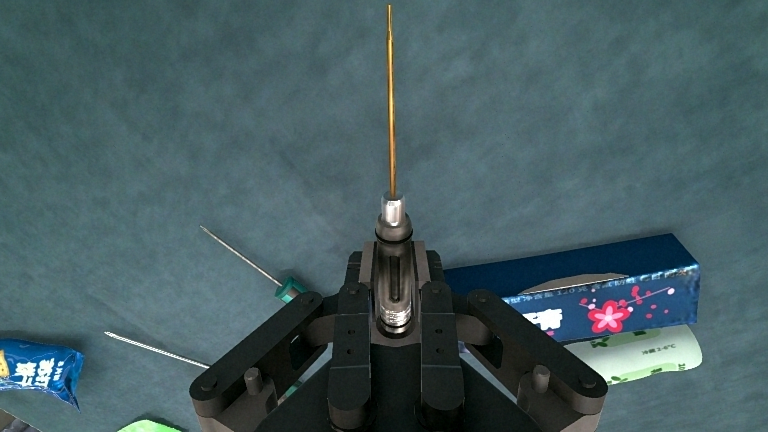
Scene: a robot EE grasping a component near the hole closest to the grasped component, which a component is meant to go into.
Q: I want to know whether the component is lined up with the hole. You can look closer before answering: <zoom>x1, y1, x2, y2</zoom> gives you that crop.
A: <zoom>330, 230, 460, 360</zoom>
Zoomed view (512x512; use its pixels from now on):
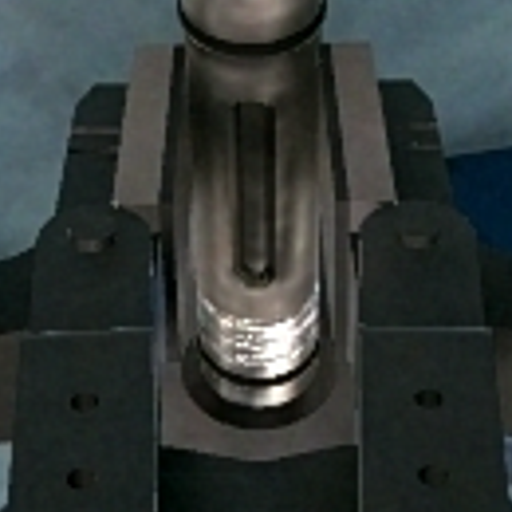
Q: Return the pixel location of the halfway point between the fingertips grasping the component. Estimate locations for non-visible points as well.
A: [254, 134]
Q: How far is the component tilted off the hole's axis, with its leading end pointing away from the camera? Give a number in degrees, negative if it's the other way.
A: 3
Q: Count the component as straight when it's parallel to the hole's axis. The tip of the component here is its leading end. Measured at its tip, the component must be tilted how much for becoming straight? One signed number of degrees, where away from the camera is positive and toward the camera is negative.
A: -3°
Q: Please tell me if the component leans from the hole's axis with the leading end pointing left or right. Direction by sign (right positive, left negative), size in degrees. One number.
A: 0
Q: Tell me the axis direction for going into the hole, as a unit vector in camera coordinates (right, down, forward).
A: [0.03, 0.83, 0.55]
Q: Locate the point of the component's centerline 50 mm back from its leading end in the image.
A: [254, 118]
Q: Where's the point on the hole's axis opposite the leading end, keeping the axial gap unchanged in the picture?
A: [258, 361]
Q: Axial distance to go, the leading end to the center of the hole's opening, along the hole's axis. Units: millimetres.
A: 1.1 mm
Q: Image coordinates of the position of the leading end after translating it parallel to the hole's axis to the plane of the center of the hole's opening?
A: [259, 369]
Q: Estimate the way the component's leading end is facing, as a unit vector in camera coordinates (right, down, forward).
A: [0.03, 0.80, 0.60]
